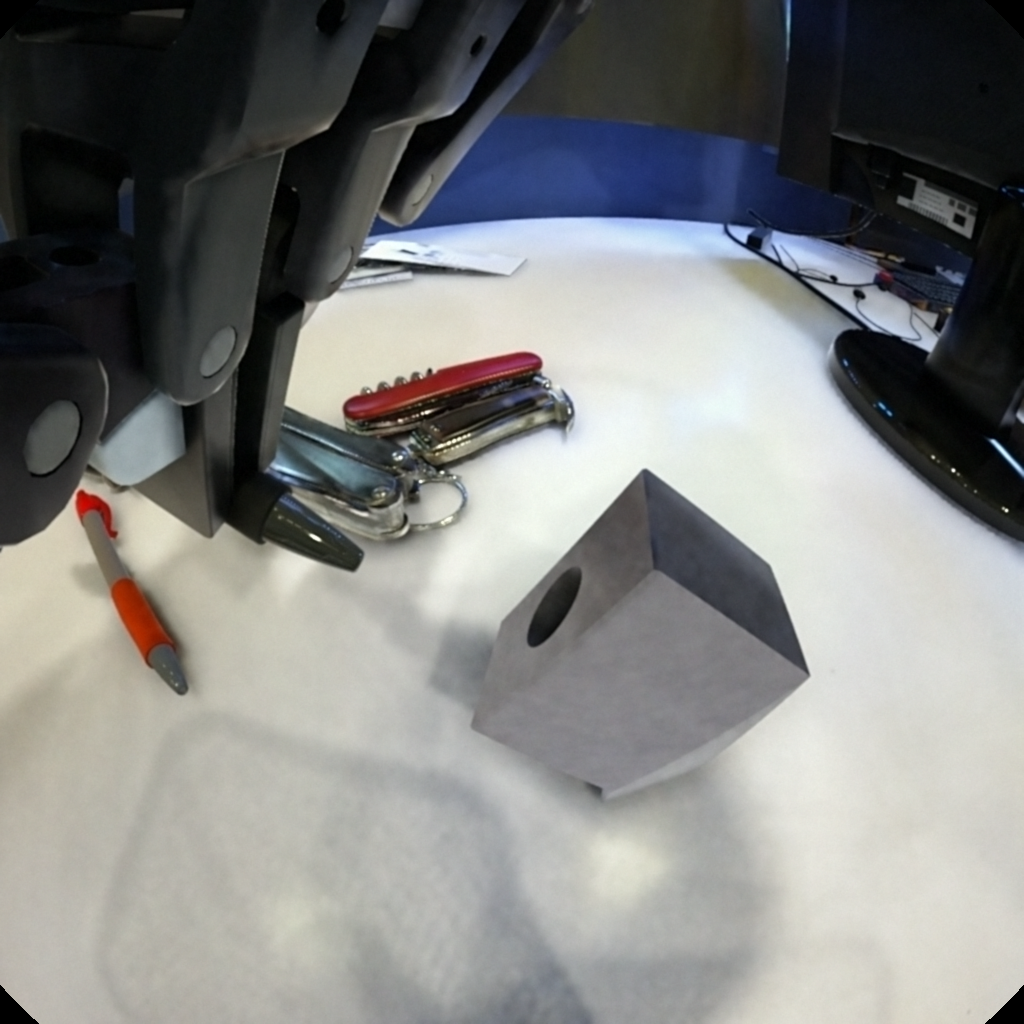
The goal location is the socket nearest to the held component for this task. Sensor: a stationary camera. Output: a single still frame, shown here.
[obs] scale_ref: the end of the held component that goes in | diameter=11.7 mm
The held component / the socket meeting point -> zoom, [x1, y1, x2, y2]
[80, 330, 640, 890]
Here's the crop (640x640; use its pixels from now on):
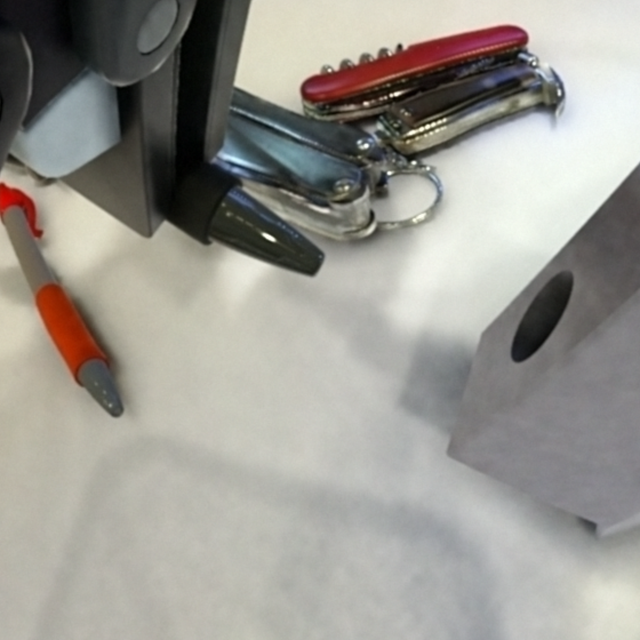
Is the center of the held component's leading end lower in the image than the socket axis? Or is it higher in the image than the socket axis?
Lower
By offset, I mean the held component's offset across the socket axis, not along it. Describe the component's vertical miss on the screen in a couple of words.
Too far down
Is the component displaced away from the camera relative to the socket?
Yes
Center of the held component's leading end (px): [321, 266]
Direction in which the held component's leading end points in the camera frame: [0.87, 0.47, 0.15]
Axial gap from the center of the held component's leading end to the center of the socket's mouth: 32.1 mm
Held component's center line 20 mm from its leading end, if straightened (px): [213, 194]
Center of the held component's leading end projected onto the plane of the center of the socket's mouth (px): [500, 374]
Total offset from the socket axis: 11.3 mm
